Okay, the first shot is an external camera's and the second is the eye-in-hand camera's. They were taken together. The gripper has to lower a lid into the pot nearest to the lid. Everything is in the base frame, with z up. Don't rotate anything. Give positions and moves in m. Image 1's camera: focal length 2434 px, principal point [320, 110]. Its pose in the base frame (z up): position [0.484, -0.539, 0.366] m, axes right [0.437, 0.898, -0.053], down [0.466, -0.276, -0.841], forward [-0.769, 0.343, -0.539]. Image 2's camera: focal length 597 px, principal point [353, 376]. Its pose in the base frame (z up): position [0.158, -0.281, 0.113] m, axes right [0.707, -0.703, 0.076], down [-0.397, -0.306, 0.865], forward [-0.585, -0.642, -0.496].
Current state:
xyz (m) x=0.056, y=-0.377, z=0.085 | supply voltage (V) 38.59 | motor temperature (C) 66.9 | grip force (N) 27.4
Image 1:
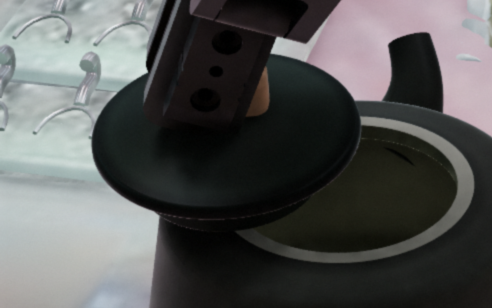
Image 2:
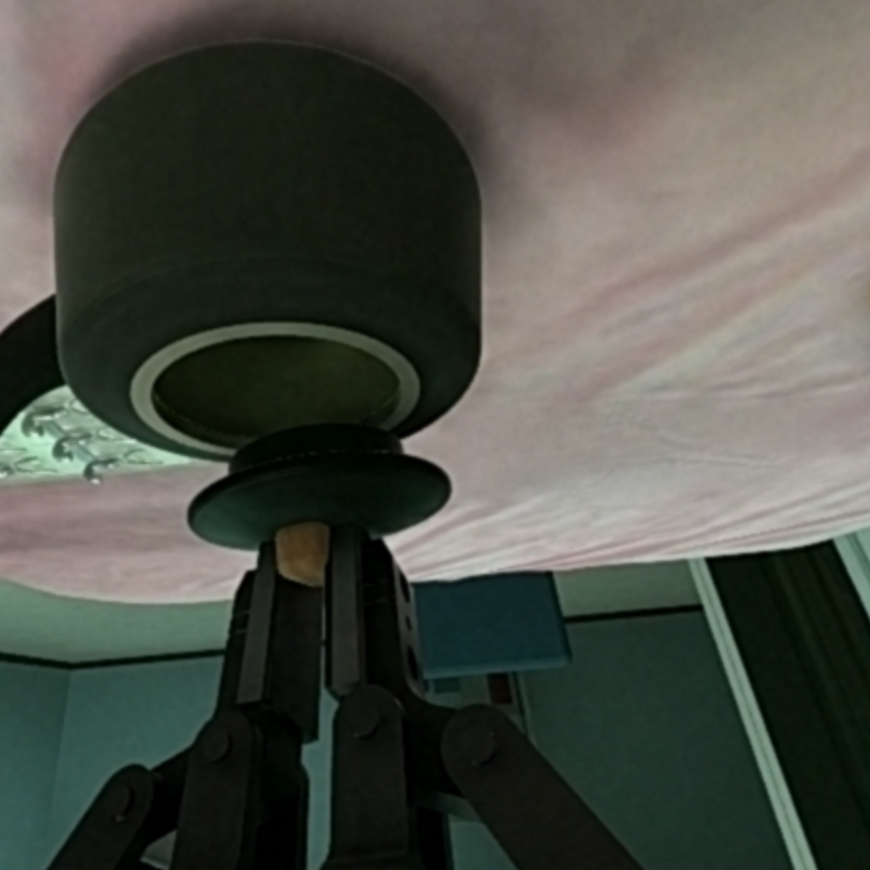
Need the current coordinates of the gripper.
x=0.056, y=-0.377, z=0.085

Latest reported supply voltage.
38.59 V
